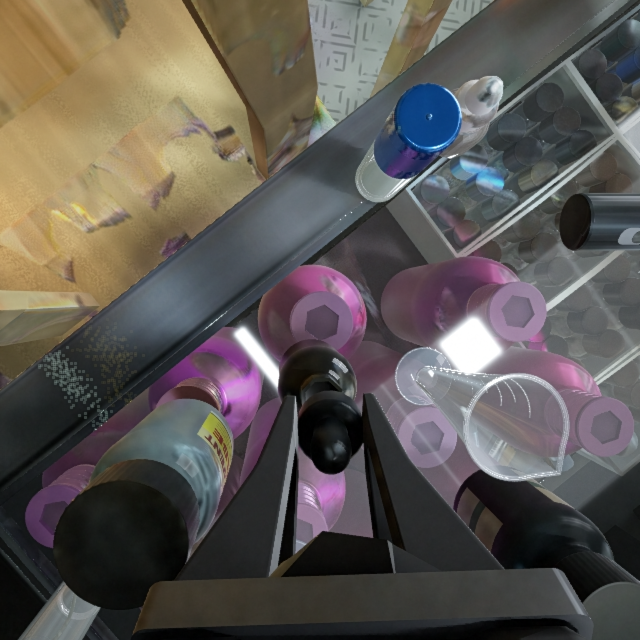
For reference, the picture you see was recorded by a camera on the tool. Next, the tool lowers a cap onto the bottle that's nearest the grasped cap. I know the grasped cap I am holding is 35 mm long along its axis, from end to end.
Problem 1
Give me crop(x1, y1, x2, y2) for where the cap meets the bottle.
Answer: crop(250, 350, 400, 500)
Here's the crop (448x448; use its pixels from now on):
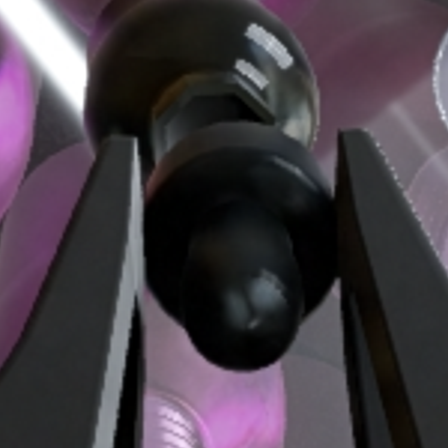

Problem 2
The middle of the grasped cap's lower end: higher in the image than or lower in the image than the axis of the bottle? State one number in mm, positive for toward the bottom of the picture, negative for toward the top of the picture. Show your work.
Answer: Leading end at [238, 213], bottle at [215, 143]
Gap along the axis ≈ 28.9 mm
Pushed straight on, it lands at [217, 160]
Its miss has a component of 16.4 px toward the bottom of the picture
Scale that way ≈ 7.48 px/mm
Offset = 16.4 / 7.48 = 2.2 mm
Answer: 2.2

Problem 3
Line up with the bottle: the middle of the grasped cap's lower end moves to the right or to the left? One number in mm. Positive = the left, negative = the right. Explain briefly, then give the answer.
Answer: Leading end at [238, 213], bottle at [215, 143]
Gap along the axis ≈ 28.9 mm
Pushed straight on, it lands at [217, 160]
Its miss has a component of 1.6 px to the right
Scale that way ≈ 7.51 px/mm
Offset = 1.6 / 7.51 = 0.2 mm
Answer: 0.2

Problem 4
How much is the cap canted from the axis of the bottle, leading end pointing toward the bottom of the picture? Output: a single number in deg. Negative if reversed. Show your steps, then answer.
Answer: Leading end at [238, 213]
30 mm back along its center line: [242, 310]
If it were straight, that would be at [269, 290]
The difference has a component of 19.8 px toward the bottom of the picture
At about 10.51 px/mm, that's 19.8 / 10.51 = 1.9 mm
Its rear end leans asin(1.9 / 30) = 4° that way, so its leading end points toward the top of the picture
Answer: -4

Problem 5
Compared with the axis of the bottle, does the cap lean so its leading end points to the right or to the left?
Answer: Right

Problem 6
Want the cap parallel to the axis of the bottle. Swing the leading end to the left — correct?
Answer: Yes
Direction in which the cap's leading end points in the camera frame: [0.01, -0.11, 0.99]
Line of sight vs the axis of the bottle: 12°
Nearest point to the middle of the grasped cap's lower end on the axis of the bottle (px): [236, 194]
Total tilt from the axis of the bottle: 6°
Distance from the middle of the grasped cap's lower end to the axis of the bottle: 2.2 mm
